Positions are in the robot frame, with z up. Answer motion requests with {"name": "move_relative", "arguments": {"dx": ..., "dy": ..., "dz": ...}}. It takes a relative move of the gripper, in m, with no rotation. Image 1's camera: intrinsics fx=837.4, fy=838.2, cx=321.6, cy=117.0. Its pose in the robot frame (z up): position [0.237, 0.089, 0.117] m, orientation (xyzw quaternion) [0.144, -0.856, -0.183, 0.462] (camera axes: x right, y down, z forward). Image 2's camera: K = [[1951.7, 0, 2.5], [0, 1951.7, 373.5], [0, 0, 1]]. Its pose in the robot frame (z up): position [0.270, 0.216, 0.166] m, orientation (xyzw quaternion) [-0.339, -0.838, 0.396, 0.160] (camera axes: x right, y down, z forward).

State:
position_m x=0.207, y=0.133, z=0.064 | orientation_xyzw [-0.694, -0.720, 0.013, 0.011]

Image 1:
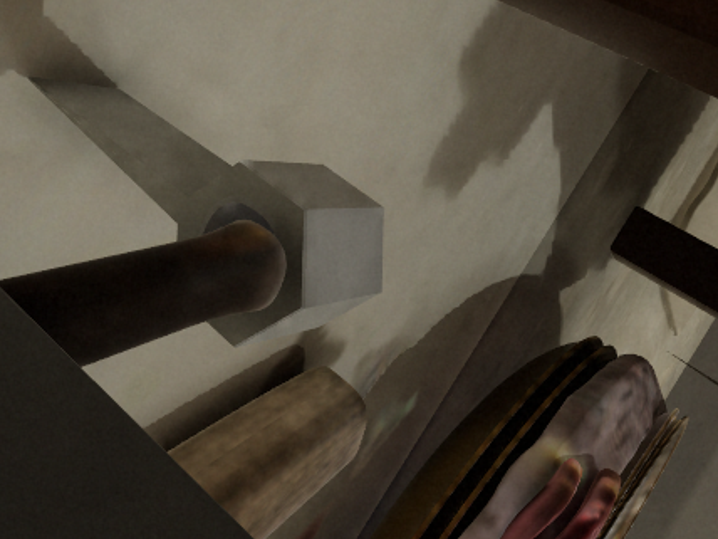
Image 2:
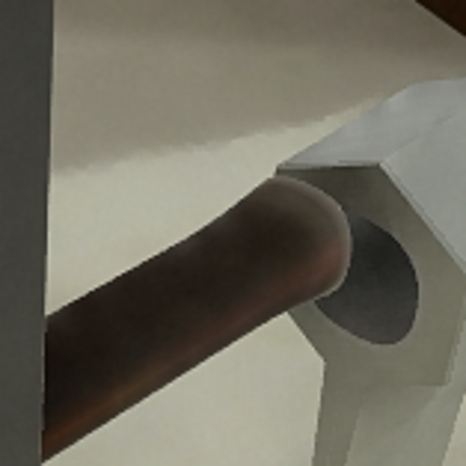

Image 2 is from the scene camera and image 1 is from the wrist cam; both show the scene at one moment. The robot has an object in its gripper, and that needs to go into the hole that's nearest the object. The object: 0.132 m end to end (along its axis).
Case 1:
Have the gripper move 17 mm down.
{"name": "move_relative", "arguments": {"dx": 0.000, "dy": 0.000, "dz": -0.017}}

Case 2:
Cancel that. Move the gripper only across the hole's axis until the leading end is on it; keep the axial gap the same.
{"name": "move_relative", "arguments": {"dx": 0.000, "dy": 0.003, "dz": -0.006}}
